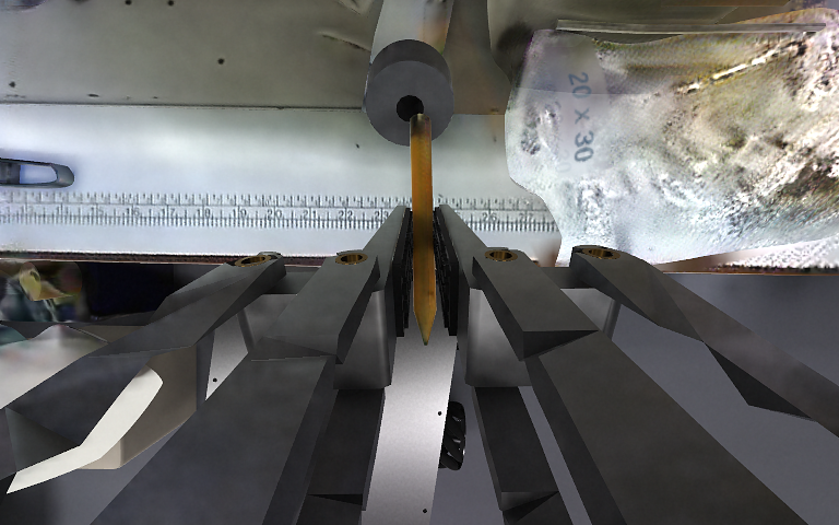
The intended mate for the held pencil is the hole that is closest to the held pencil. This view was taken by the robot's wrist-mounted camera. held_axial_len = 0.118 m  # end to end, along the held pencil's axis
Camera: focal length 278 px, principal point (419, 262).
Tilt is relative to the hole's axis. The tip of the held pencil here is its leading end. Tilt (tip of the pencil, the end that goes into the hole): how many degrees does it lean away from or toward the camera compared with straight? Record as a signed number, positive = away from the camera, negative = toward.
-16°
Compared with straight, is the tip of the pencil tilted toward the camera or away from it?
The tip is tilted 16° toward the camera.
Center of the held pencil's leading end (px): (420, 119)
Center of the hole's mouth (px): (410, 109)
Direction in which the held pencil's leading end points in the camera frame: [-0.02, -0.97, 0.23]
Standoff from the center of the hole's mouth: 8.7 mm
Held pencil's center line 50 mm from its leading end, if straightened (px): (422, 187)
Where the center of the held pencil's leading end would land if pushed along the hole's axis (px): (419, 110)
